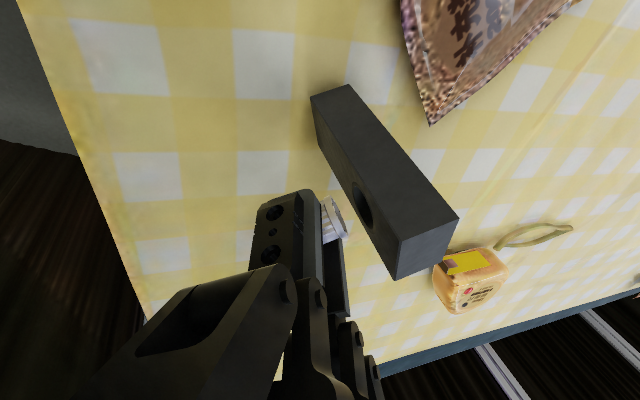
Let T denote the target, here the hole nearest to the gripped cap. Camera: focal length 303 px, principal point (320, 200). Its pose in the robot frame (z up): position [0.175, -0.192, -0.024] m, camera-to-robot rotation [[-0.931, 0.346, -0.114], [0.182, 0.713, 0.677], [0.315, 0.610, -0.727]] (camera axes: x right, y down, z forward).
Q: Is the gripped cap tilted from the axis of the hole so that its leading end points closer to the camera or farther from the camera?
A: closer
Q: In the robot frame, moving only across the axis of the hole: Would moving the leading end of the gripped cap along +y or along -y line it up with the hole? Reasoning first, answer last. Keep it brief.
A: Move down in the image ≈ 0.6 mm, along [0.00, 0.68, 0.73]
Move farther from the camera ≈ 1.8 mm, along [0.00, 0.73, -0.68]
y: 0.6 × 0.68 + 1.8 × 0.73 = 1.7 mm
=> +y
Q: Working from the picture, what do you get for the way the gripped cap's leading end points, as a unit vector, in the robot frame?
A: [-0.97, -0.22, 0.14]
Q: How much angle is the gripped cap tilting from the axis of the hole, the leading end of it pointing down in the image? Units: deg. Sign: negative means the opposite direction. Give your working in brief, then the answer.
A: Leading end at (339, 215)
10 mm back along its center line: (315, 225)
If it were straight, that would be at (314, 224)
The difference has a component of 1.3 px down in the image
At about 2.62 px/mm, that's 1.3 / 2.62 = 0.5 mm
Its rear end leans asin(0.5 / 10) = 3° that way, so its leading end points up in the image
=> -3
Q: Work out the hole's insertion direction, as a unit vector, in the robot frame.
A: [-1.00, 0.00, 0.00]
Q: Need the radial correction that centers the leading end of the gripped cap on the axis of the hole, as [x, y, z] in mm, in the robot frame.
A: [0.0, 1.7, -0.8]
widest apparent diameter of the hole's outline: 46 px
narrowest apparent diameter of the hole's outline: 11 px
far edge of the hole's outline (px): (358, 209)
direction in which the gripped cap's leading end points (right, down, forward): [0.90, -0.41, -0.14]
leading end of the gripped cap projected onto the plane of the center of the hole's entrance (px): (363, 206)
